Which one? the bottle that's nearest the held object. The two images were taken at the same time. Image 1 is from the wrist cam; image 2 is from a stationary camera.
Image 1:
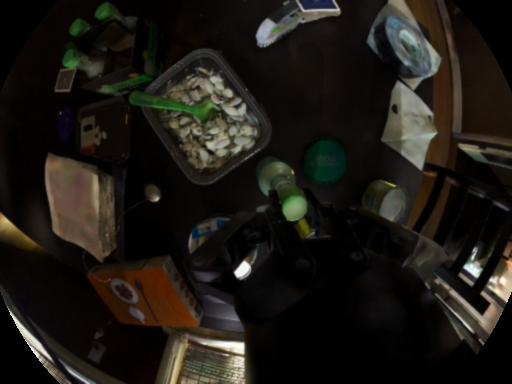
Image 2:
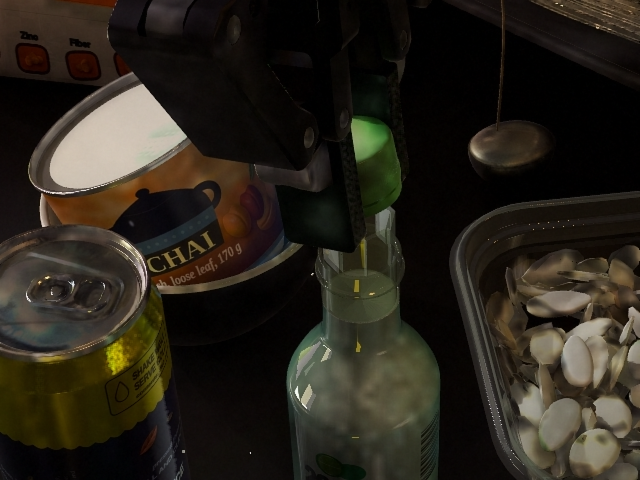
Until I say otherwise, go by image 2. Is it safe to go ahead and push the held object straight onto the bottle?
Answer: Not yet. Tilt the held object's tail end 9 degrees to the right and 5 degrees toward the viewer, pivoting on its leading end. Then guide it straight on.
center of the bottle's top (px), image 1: (288, 195)
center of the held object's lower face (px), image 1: (289, 198)
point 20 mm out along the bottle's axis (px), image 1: (292, 202)
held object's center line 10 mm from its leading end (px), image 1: (291, 203)
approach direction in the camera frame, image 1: [-0.04, -0.26, 0.96]
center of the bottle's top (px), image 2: (358, 216)
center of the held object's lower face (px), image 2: (357, 192)
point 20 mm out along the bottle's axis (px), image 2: (357, 161)
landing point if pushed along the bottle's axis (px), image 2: (357, 215)
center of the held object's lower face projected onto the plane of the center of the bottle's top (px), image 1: (287, 195)
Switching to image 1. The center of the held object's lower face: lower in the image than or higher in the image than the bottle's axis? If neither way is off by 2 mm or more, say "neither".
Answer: neither
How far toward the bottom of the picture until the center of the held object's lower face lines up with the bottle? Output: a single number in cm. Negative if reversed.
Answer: -0.04
